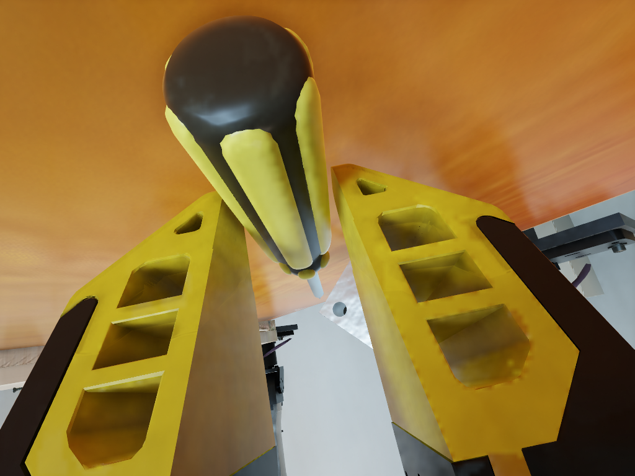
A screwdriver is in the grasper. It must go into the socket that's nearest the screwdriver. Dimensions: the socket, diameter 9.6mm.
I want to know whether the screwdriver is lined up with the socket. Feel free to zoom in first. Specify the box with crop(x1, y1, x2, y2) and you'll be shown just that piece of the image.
crop(280, 270, 380, 370)
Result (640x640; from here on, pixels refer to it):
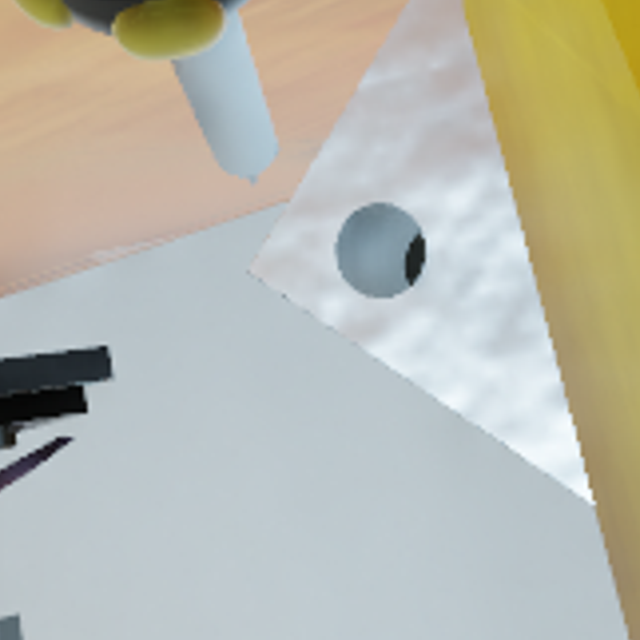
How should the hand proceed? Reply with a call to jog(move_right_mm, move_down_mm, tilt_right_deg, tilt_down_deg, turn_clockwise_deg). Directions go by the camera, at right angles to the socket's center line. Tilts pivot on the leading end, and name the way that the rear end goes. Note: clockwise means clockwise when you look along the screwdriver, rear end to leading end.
jog(4.5, 5.4, -13, 5, 0)
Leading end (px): [254, 172]
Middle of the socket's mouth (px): [380, 250]
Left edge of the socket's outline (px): [334, 251]
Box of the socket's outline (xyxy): [334, 202, 426, 298]
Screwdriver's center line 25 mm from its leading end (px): [233, 115]
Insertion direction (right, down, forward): [0.29, 0.25, 0.92]
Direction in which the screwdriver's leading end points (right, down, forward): [0.08, 0.34, 0.94]
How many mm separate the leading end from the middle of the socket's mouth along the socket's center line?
Unclear when looking along the axis: probably 12 to 36 mm. A side view would help.
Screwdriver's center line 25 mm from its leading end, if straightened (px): [165, 145]
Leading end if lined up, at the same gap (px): [302, 232]
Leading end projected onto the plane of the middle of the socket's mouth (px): [337, 197]
